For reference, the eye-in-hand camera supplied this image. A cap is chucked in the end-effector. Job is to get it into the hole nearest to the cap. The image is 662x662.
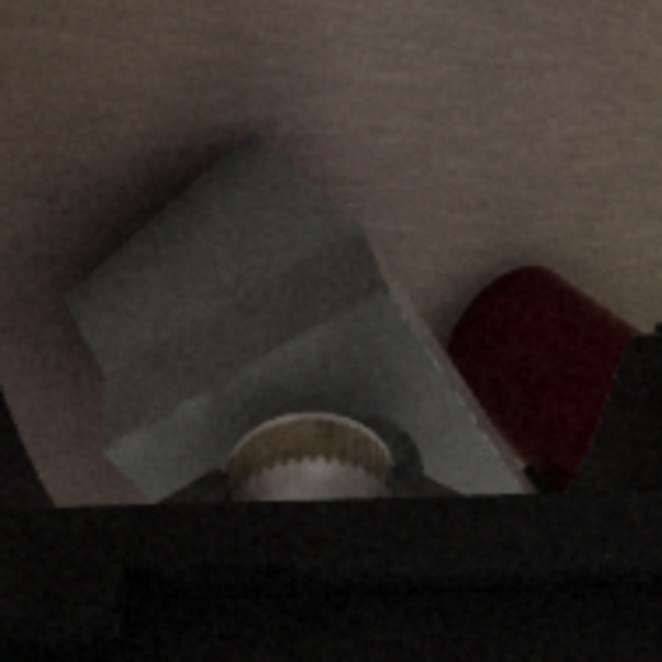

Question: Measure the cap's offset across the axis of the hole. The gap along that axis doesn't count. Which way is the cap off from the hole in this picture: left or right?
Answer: left

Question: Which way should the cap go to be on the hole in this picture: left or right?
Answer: right

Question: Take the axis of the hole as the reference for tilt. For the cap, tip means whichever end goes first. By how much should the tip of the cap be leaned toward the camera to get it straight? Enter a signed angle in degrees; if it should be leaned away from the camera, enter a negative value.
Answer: 2.4°

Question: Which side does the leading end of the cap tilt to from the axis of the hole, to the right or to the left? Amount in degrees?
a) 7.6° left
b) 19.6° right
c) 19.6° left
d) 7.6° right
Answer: d

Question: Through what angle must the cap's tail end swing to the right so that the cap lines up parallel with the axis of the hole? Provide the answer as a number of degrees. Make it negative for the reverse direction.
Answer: 7.6

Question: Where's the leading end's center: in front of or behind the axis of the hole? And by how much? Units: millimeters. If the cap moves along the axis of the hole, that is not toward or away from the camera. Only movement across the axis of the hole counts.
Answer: 14.7 mm in front

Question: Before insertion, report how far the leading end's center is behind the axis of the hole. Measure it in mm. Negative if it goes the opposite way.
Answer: -14.7

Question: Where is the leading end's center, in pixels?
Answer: (309, 477)

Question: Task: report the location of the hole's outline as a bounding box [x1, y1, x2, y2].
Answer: [242, 415, 423, 552]

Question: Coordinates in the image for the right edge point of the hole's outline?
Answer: (423, 463)

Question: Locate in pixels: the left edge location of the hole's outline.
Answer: (244, 510)

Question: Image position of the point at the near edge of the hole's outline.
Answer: (319, 419)

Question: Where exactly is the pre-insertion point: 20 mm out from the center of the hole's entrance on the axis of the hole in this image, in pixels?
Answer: (356, 579)

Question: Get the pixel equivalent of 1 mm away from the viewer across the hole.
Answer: 3.6

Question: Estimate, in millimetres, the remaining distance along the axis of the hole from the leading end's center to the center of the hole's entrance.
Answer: 9.3 mm

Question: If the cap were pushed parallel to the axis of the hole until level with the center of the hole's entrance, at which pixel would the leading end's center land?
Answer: (301, 437)
